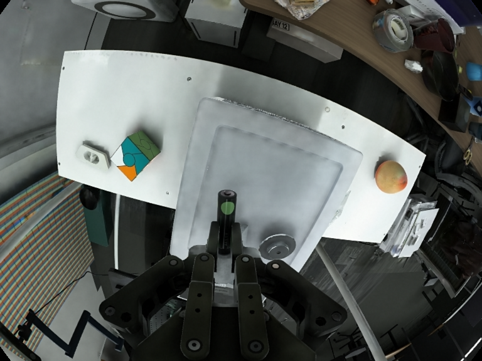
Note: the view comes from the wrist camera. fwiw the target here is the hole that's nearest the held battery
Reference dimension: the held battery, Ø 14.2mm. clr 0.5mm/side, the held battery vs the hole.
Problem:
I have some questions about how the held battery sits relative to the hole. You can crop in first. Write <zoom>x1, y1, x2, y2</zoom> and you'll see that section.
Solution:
<zoom>170, 190, 270, 290</zoom>
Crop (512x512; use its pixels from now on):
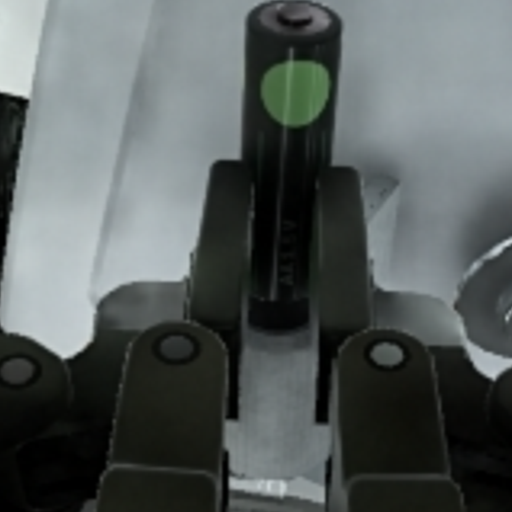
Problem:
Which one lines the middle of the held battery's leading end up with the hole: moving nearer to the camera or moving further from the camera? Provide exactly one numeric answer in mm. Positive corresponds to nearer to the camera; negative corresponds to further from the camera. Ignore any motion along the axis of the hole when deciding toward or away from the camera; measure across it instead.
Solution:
-8.1
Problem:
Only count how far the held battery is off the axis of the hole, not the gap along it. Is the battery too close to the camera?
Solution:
Yes.
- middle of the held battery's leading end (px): (279, 276)
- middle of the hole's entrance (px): (276, 302)
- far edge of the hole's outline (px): (277, 274)
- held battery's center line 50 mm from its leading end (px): (295, 14)
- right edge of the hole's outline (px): (318, 304)
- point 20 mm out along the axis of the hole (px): (281, 218)
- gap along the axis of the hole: 13.6 mm
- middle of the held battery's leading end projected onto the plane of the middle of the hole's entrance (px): (275, 332)
